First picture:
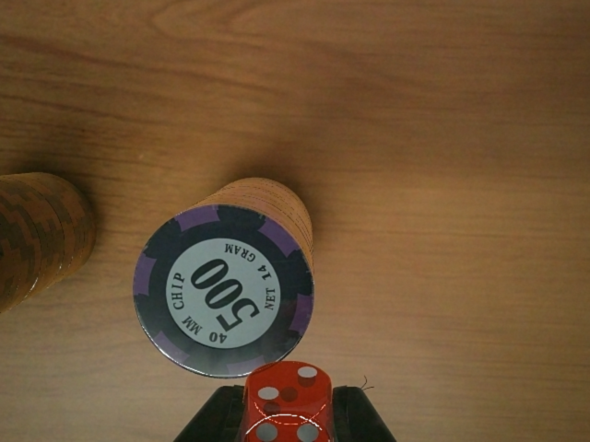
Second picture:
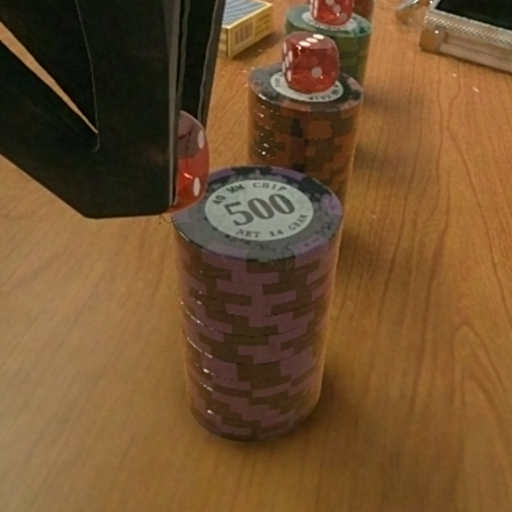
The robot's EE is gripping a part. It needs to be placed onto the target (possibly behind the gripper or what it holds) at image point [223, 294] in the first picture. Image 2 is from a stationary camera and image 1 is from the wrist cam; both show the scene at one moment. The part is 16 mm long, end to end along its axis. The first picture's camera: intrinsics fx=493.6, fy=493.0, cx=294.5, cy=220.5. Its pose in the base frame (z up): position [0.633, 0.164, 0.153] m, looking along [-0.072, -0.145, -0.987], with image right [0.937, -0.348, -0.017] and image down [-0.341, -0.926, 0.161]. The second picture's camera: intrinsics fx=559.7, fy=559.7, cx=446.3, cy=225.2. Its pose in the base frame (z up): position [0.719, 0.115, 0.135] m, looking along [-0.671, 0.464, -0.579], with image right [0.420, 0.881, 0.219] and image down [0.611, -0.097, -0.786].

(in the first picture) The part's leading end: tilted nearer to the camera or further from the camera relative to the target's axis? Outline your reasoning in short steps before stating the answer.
Leading end at (289, 394)
10 mm back along its center line: (287, 427)
If it were straight, that would be at (287, 422)
The difference has a component of 4.8 px further from the camera
At about 5.1 px/mm, that's 4.8 / 5.1 = 0.9 mm
Its rear end leans asin(0.9 / 10) = 5° that way, so its leading end points nearer to the camera
Answer: nearer
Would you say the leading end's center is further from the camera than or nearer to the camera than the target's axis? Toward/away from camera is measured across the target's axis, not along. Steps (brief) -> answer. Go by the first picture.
The first picture: leading end at (289, 394), target at (223, 294)
The second picture: leading end at (164, 193), target at (260, 207)
Let g be the gap along the axis, d the offset away from the first picture's camera, and s the offset to the right in the first picture
s ≈ 18.3 mm
In the first picture it looks 11.7 mm out along the axis: 0.34 g + 0.91 d - 0.23 s = 11.7
In the second picture it looks 2.2 mm out along the axis: 0.8 g + 0.22 d - 0.55 s = 2.2
Solving: g = 11.7 mm, d = 13.1 mm
Answer: further
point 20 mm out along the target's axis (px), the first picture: (205, 329)
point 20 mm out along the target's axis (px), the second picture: (263, 136)
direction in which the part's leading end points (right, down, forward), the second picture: [-0.12, 0.79, 0.60]
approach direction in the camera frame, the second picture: [-0.22, 0.79, 0.58]
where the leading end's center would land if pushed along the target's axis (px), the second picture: (168, 237)
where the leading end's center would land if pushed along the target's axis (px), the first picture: (290, 367)
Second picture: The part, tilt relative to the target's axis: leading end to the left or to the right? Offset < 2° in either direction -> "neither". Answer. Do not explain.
right
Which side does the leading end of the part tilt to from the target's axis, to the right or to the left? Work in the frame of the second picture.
right
